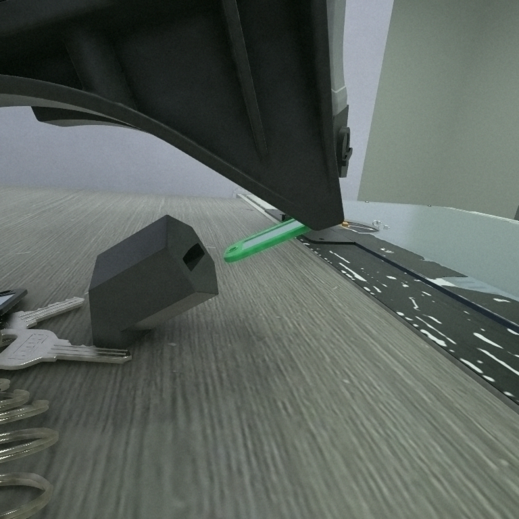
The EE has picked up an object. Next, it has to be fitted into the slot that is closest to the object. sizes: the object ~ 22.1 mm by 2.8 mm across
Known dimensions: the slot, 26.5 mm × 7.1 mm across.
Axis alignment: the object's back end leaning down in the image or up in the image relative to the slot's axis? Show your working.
Leading end at [224, 255]
30 mm back along its center line: [290, 228]
If it were straight, that would be at [287, 222]
The difference has a component of 7.0 px down in the image
At about 2.42 px/mm, that's 7.0 / 2.42 = 2.9 mm
Its back end leans asin(2.9 / 30) = 6° that way, so its leading end points up in the image
=> down
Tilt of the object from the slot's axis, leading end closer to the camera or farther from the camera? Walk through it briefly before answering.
If it were straight, the object would be seen about 74° from end-on
It's seen about 78° from end-on
Its back end leans 78 - 74 = 4° farther from the camera, so its leading end points closer to the camera
=> closer
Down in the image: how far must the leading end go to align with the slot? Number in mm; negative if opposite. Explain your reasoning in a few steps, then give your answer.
Leading end at [224, 255], slot at [194, 255]
Gap along the axis ≈ 13.1 mm
Pushed straight in, it lands at [199, 269]
Its miss has a component of 14.8 px down in the image
Scale that way ≈ 2.28 px/mm
Offset = 14.8 / 2.28 = 6.5 mm
=> -6.5
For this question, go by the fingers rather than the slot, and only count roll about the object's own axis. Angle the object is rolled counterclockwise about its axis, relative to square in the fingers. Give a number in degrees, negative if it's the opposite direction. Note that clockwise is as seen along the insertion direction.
-2
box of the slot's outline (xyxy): [183, 242, 204, 271]
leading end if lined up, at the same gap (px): [219, 241]
